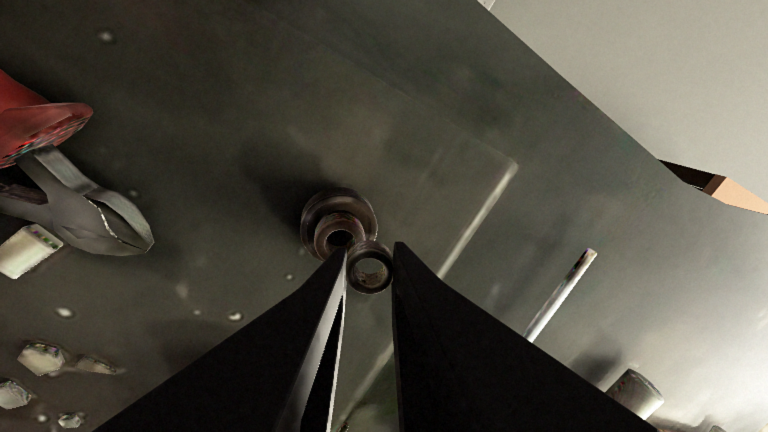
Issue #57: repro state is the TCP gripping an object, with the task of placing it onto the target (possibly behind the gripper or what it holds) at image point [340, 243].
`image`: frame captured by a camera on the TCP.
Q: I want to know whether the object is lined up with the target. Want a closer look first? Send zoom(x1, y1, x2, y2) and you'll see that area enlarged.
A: zoom(240, 170, 430, 360)
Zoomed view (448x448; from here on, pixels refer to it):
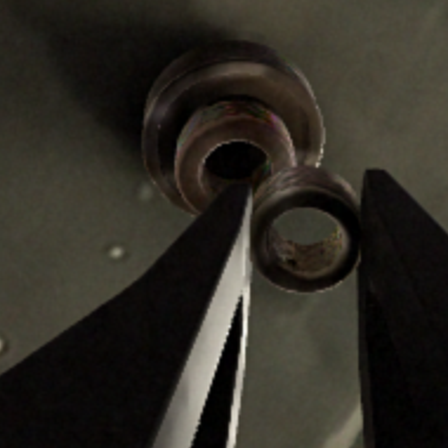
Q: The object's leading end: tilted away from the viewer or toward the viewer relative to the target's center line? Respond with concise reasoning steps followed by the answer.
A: If it were straight, the object would be seen about 33° from end-on
It's seen about 27° from end-on
Its back end leans 33 - 27 = 6° toward the viewer, so its leading end points away from the viewer
=> Away
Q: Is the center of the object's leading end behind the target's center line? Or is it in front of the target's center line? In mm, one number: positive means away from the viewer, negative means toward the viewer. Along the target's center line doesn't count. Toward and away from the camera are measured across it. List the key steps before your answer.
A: Leading end at (305, 214), target at (237, 174)
Gap along the axis ≈ 12.7 mm
Pushed straight on, it lands at (294, 171)
Its miss has a component of 8.5 px away from the viewer
Scale that way ≈ 5.53 px/mm
Offset = 8.5 / 5.53 = 1.5 mm
=> 1.5
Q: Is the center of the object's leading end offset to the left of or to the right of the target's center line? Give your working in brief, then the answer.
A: Leading end at (305, 214), target at (237, 174)
Gap along the axis ≈ 12.7 mm
Pushed straight on, it lands at (294, 171)
Its miss has a component of 56.8 px to the right
Scale that way ≈ 6.37 px/mm
Offset = 56.8 / 6.37 = 8.9 mm
=> Right
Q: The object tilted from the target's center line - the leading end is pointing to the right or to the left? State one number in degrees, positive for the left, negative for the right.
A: -7
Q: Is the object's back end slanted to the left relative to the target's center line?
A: Yes
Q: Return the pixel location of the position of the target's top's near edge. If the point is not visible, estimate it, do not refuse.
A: (226, 120)
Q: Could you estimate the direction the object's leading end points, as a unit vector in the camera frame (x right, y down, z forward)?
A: [-0.04, -0.33, 0.94]
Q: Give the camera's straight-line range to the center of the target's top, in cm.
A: 12.1 cm
